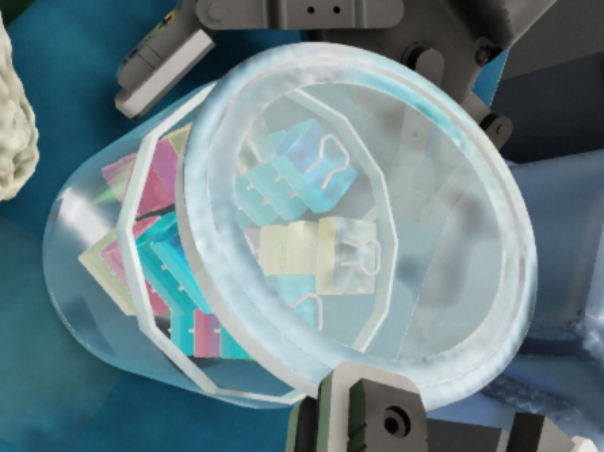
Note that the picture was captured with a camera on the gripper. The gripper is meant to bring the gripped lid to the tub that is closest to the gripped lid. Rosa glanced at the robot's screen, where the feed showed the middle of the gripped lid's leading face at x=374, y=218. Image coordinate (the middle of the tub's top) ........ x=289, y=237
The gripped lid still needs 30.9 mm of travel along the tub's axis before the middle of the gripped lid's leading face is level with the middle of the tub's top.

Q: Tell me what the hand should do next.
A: Tilt the gripped lid's back end 20 deg down in the image and 11 deg farther from the camera, pivoting on its leading end. Shift the gripped lid 2.2 mm down in the image and 5.1 mm closer to the camera. Then push it straight on.

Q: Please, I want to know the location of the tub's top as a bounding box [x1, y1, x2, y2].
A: [128, 80, 398, 402]

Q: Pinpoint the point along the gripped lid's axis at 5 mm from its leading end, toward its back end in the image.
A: x=383, y=210

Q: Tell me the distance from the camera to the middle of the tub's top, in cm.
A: 18.9 cm
